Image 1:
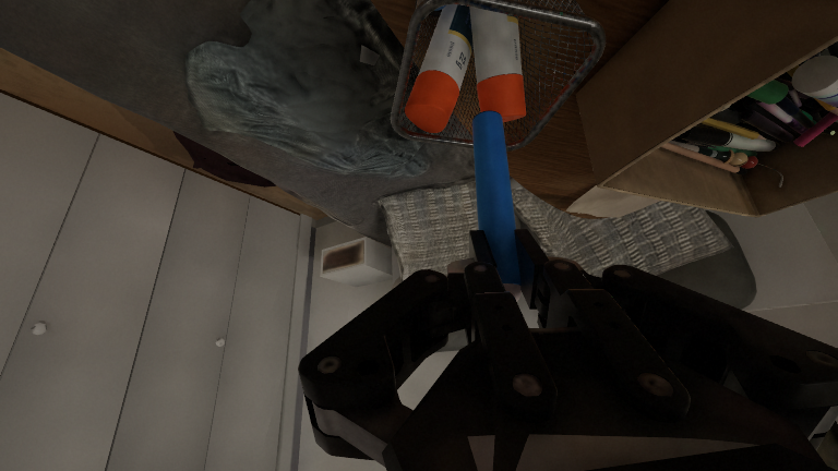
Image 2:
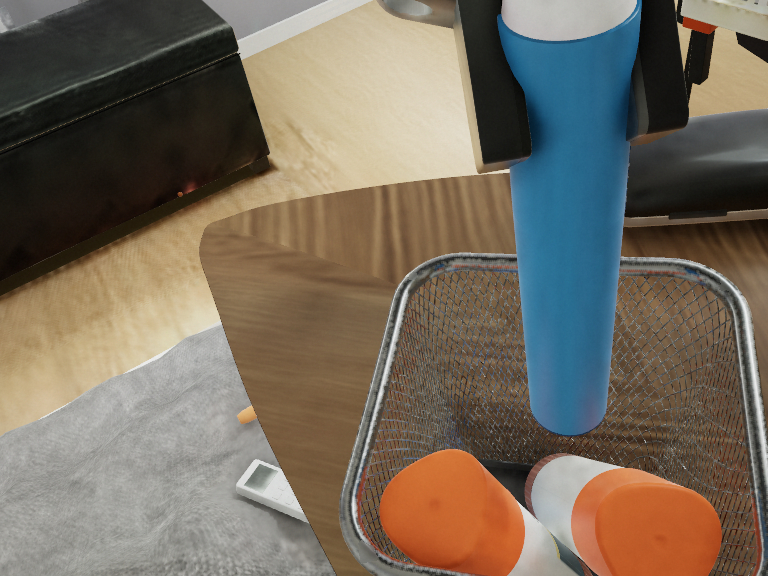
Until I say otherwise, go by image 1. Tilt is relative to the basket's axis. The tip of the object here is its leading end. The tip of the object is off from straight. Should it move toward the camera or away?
toward

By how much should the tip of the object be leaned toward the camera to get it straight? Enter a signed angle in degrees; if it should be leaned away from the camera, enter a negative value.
1.6°

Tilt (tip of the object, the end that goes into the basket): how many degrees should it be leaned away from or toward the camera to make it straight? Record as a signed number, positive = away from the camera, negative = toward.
-1.6°

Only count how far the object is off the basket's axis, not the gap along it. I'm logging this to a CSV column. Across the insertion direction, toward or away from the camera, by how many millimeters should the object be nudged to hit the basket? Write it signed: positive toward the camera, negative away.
9
